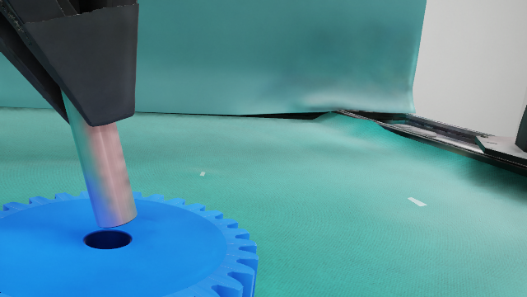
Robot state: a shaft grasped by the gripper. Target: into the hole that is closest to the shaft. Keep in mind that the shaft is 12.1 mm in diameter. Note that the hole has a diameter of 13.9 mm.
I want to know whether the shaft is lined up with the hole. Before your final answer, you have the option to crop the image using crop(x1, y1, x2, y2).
crop(0, 47, 250, 297)
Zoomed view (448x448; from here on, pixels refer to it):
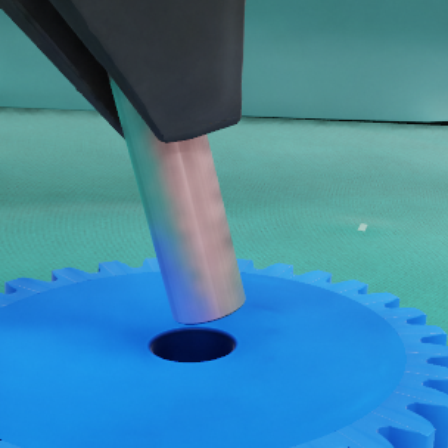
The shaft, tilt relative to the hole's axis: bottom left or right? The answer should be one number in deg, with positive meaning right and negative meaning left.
15
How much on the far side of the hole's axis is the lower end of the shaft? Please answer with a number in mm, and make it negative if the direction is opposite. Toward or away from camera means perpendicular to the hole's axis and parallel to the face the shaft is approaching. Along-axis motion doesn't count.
-7
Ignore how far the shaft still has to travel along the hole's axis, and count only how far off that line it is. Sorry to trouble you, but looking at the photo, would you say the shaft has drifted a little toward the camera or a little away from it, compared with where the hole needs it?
toward
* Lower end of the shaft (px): (210, 309)
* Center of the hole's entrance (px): (193, 343)
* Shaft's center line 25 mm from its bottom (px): (174, 168)
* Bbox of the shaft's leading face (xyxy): [173, 293, 246, 326]
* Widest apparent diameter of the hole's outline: 82 px
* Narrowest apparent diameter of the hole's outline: 33 px
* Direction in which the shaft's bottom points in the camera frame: [0.14, 0.95, 0.29]
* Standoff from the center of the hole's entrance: 10 mm
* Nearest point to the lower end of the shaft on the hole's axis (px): (195, 293)
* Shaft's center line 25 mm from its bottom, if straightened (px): (217, 165)
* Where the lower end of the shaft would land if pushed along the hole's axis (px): (207, 361)
